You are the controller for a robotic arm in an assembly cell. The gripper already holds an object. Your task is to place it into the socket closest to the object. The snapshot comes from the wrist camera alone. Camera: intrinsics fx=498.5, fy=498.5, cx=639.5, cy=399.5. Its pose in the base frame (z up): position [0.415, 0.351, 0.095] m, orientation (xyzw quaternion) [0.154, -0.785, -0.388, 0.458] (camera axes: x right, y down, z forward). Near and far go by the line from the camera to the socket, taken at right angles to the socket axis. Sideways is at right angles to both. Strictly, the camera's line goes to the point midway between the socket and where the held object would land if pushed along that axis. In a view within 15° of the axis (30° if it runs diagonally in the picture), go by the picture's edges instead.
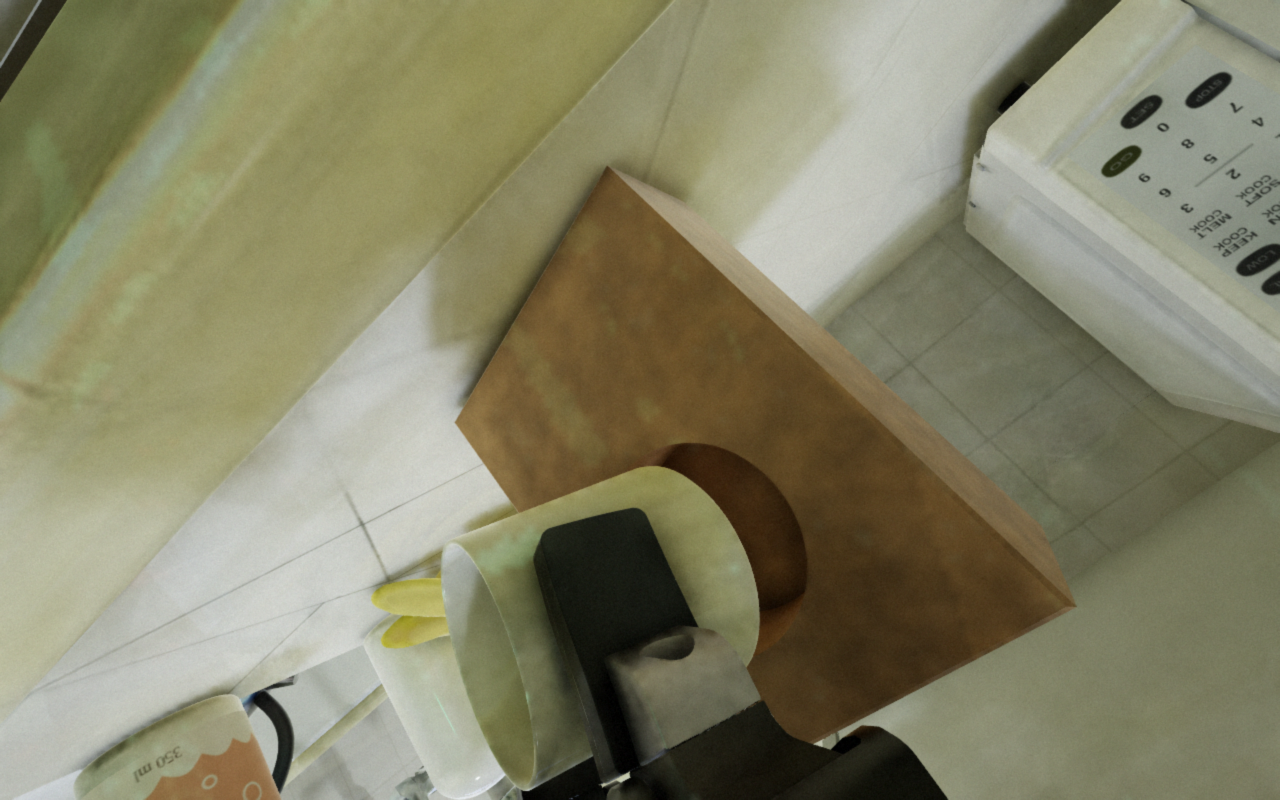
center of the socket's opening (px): (689, 554)
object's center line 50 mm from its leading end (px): (491, 665)
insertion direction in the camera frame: [0.53, -0.11, 0.84]
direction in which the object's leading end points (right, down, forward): [0.79, -0.19, 0.58]
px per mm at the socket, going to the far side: 2.9
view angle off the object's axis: 57°
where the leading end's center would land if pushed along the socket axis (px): (692, 554)
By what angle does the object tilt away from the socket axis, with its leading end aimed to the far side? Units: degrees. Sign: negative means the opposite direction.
-19
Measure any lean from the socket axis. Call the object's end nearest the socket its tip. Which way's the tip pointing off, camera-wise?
Toward the camera.
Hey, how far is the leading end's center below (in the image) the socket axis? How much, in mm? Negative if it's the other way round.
0.6
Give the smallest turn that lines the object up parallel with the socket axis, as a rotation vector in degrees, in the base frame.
[0, -10, -19]
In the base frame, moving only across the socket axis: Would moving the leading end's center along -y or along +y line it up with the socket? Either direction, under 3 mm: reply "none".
none
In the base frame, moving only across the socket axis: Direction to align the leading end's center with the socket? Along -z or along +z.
-z
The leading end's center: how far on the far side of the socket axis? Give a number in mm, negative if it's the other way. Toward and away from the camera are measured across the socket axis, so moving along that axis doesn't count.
-0.8
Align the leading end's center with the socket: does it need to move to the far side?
yes
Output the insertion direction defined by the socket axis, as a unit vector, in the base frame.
[-1.00, 0.00, 0.00]
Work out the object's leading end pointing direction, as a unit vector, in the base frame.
[-0.93, -0.32, 0.17]
